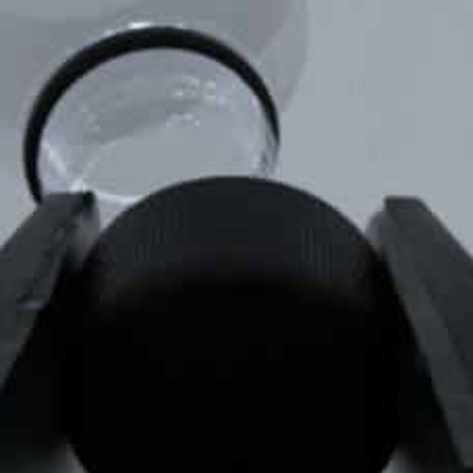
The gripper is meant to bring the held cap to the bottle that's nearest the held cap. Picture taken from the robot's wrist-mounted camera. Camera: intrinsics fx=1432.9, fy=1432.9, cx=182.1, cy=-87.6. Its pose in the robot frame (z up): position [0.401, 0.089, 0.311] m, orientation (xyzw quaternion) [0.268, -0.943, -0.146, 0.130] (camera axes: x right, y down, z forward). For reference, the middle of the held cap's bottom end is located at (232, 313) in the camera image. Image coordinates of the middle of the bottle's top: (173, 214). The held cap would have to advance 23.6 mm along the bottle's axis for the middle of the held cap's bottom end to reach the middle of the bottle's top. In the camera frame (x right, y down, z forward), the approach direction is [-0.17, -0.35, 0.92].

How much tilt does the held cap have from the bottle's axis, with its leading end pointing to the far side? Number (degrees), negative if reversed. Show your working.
Leading end at (232, 313)
10 mm back along its center line: (231, 383)
If it were straight, that would be at (255, 383)
The difference has a component of 5.1 px to the near side
At about 9.18 px/mm, that's 5.1 / 9.18 = 0.6 mm
Its back end leans asin(0.6 / 10) = 3° that way, so its leading end points to the far side
=> 3
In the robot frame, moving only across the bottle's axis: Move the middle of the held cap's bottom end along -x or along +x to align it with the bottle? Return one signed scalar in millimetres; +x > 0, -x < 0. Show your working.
Move right ≈ -2.7 mm, along [-0.66, -0.75, 0.00]
Move to the far side ≈ 3.2 mm, along [-0.75, 0.66, 0.00]
x: -2.7 × -0.66 + 3.2 × -0.75 = -0.6 mm
=> -0.6
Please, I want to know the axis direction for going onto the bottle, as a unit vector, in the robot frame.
[0.00, 0.00, -1.00]
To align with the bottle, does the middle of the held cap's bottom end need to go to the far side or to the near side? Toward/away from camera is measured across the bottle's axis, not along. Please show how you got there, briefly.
Leading end at (232, 313), bottle at (173, 214)
Gap along the axis ≈ 23.6 mm
Pushed straight on, it lands at (189, 183)
Its miss has a component of 25.1 px to the near side
Scale that way ≈ 7.8 px/mm
Offset = 25.1 / 7.8 = 3.2 mm
=> Far side
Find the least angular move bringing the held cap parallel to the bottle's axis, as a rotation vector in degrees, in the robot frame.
[6, -10, 0]
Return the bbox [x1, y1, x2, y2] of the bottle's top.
[61, 114, 282, 309]
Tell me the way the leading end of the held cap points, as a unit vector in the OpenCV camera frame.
[0.04, -0.35, 0.94]
